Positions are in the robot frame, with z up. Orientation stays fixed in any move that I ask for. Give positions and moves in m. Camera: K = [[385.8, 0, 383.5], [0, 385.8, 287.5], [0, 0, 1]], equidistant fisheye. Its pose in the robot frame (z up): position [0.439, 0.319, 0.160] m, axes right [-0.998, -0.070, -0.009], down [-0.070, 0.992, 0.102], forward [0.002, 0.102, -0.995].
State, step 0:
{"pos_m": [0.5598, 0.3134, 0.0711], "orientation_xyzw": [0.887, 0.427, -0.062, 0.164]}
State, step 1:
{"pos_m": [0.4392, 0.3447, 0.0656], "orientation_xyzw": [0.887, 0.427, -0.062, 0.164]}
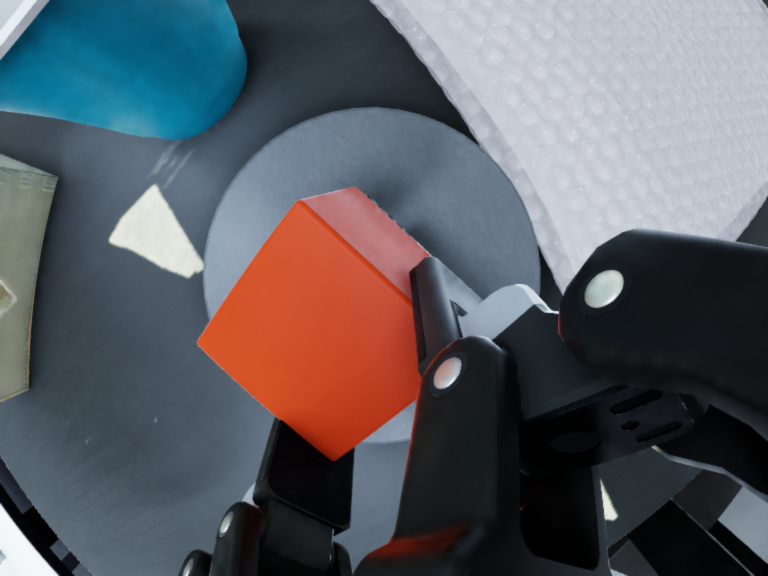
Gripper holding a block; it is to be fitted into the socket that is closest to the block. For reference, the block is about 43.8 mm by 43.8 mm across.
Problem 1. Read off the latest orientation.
[0.887, 0.427, -0.062, 0.164]
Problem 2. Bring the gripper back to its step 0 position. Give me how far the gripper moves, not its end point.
[0.1206, -0.0313, 0.0055]
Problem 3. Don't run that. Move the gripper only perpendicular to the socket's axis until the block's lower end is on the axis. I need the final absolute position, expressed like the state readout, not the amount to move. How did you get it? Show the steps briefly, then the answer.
Now at [0.4392, 0.3447, 0.0656]
Move by [-0.0008, 0.0002, 0.0000]
x: 0.4392 - 0.0008 = 0.4384
y: 0.3447 + 0.0002 = 0.3449
z: 0.0656 + 0.0000 = 0.0656
=> [0.4384, 0.3449, 0.0656]
